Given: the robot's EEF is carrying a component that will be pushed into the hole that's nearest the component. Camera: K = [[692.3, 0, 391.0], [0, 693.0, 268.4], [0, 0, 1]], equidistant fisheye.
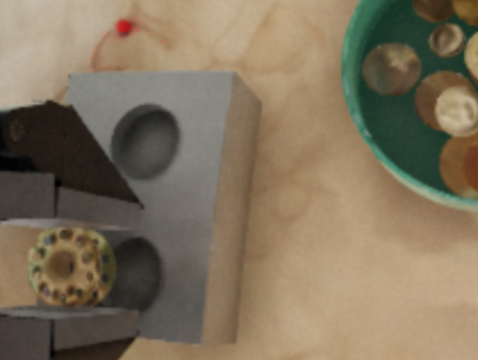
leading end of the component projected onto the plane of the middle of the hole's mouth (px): (110, 273)
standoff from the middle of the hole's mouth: 0.017 m
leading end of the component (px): (80, 268)
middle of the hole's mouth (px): (127, 275)
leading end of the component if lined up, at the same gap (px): (97, 270)
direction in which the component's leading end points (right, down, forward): [-0.06, 0.00, 1.00]

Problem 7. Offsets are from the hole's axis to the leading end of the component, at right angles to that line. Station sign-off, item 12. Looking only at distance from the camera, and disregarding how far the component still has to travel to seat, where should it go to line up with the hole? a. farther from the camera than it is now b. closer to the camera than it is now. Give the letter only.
b

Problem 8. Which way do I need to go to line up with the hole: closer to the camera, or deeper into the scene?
Closer to the camera.
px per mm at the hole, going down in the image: 3.6

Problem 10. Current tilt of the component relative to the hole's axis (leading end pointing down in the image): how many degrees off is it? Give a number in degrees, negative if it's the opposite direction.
-3
